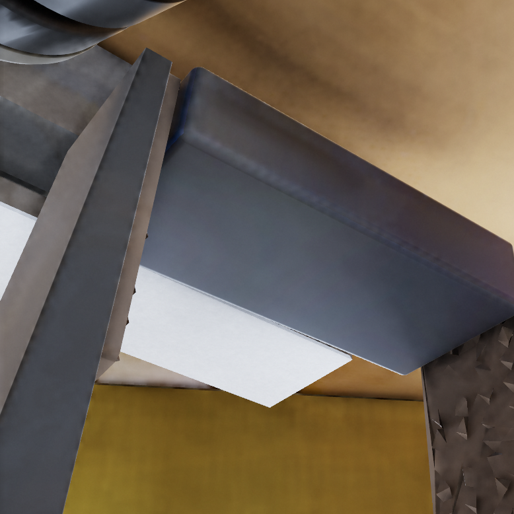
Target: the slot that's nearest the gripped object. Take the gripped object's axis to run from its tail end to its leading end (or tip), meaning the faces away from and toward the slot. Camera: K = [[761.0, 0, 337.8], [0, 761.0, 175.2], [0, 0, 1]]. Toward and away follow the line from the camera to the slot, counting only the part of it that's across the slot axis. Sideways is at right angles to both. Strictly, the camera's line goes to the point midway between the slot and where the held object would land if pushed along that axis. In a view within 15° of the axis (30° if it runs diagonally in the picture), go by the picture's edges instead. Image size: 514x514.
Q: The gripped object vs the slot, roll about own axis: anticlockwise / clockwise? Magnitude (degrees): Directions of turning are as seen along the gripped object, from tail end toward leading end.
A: 0°
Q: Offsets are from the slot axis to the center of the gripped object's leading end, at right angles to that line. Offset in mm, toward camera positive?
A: -2.9 mm
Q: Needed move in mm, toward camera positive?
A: 2.9 mm
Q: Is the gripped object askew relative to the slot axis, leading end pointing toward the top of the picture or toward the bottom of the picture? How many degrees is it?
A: 1° down
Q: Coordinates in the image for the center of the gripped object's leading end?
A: [263, 284]
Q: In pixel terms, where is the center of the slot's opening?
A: [90, 178]
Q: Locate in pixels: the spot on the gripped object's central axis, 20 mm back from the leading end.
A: [333, 229]
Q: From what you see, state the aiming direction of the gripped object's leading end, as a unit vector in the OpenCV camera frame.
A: [-0.62, 0.52, 0.58]
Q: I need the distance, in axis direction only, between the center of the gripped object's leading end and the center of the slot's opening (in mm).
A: 10.4
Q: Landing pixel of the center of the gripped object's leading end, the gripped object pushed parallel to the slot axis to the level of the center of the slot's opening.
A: [230, 308]
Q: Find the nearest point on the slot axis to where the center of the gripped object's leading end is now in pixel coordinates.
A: [118, 146]
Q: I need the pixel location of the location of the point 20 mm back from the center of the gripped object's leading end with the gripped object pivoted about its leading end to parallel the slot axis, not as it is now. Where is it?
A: [336, 230]
